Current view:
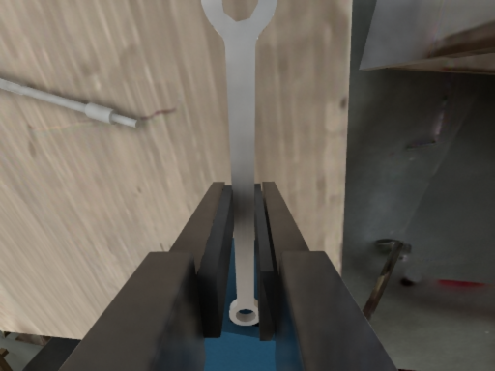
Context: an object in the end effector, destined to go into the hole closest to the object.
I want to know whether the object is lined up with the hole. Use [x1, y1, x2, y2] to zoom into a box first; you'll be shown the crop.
[160, 211, 320, 371]
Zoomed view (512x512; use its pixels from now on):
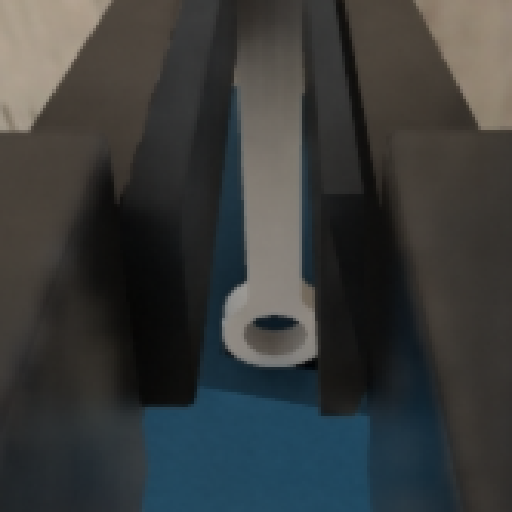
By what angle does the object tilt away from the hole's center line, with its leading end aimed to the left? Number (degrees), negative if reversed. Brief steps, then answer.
Leading end at (276, 354)
50 mm back along its center line: (268, 87)
If it were straight, that would be at (276, 84)
The difference has a component of 8.0 px to the left
At about 8.64 px/mm, that's 8.0 / 8.64 = 0.9 mm
Its back end leans asin(0.9 / 50) = 1° that way, so its leading end points to the right
Answer: -1
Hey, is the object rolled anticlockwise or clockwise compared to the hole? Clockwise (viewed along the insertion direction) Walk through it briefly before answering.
Across its leading end, its midline runs from (246, 355) to (306, 354)
Matched to the hole, that would run from (246, 350) to (305, 359)
So it's rolled about 9° anticlockwise
Answer: anticlockwise
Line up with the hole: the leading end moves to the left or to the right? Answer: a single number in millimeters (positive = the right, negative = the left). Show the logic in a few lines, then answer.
Leading end at (276, 354), hole at (271, 348)
Gap along the axis ≈ 2.8 mm
Pushed straight in, it lands at (276, 366)
Its miss has a component of 4.3 px to the right
Scale that way ≈ 6.62 px/mm
Offset = 4.3 / 6.62 = 0.6 mm
Answer: -0.6
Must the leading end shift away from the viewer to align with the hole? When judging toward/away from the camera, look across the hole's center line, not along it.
yes
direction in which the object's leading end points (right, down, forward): [0.01, 0.90, 0.44]
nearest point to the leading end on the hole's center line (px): (271, 336)
